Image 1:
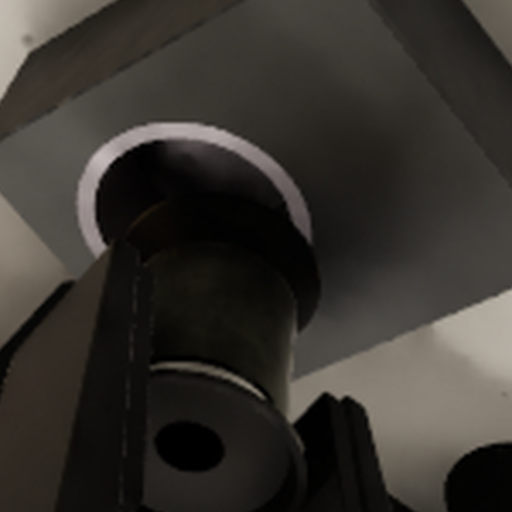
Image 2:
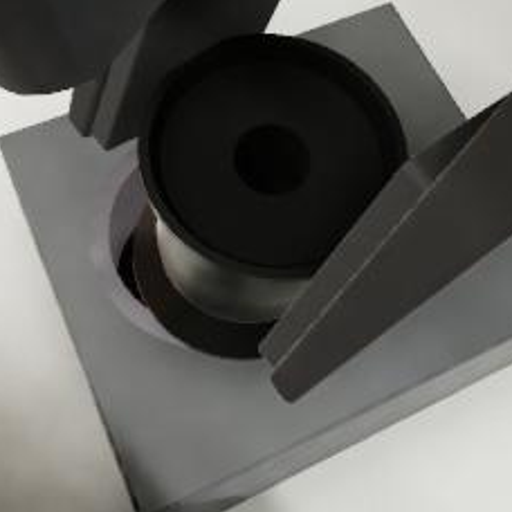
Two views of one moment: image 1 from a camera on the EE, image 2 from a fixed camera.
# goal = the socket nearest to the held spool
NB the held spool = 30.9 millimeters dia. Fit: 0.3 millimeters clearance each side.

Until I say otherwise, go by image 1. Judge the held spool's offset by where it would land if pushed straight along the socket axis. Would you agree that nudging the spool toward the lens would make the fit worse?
No
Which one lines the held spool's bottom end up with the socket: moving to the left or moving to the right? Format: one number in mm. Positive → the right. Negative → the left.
-6
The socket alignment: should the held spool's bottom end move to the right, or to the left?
Left
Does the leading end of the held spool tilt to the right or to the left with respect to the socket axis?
Left
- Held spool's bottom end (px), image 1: (219, 273)
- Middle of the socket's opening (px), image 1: (192, 222)
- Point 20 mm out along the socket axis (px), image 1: (162, 318)
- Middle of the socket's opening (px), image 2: (214, 227)
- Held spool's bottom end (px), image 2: (241, 252)
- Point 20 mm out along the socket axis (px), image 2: (218, 167)
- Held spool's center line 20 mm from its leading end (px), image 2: (260, 197)
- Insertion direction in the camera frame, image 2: [-0.11, 0.52, 0.85]
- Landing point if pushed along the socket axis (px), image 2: (240, 264)
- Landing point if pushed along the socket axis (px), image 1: (225, 252)
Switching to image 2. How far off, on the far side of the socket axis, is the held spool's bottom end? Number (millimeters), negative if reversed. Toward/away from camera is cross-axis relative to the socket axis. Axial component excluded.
-6
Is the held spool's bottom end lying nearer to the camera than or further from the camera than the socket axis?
Nearer
